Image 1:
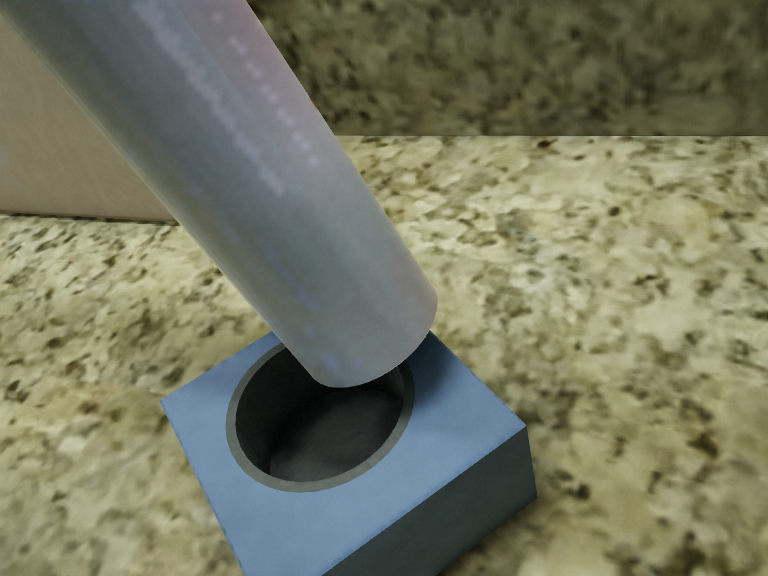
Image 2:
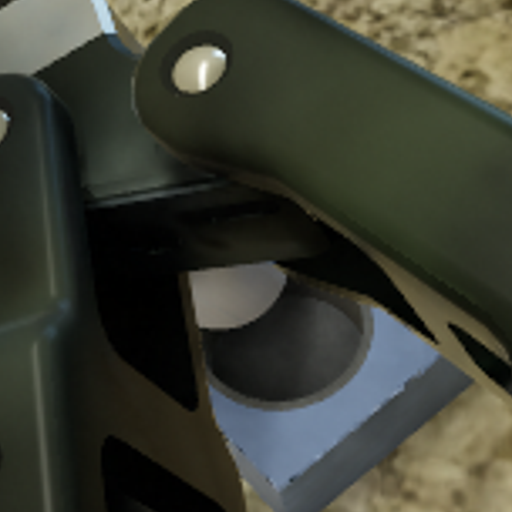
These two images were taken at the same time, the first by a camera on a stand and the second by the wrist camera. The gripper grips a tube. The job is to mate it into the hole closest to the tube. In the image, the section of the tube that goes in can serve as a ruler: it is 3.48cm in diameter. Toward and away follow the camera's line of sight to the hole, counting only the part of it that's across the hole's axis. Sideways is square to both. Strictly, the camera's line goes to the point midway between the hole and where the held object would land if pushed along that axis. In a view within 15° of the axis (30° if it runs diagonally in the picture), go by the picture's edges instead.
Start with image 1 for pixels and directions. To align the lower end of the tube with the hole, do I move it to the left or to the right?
left

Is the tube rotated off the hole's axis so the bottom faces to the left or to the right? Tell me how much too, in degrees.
right, 13 deg

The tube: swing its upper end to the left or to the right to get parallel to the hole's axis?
right

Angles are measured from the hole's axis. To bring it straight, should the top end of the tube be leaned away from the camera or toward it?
Lean it 15 degrees toward the camera.

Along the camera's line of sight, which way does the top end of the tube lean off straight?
Away from the camera

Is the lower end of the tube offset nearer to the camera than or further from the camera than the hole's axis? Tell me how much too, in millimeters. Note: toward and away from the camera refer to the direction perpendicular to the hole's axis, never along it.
further, 4 mm
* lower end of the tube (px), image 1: [373, 332]
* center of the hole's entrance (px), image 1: [318, 401]
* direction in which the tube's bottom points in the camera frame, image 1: [0.50, 0.70, 0.50]
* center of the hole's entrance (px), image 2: [277, 325]
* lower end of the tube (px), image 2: [221, 262]
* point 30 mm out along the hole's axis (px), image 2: [261, 270]
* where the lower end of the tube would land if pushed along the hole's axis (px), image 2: [227, 279]
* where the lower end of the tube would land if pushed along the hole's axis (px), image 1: [383, 358]
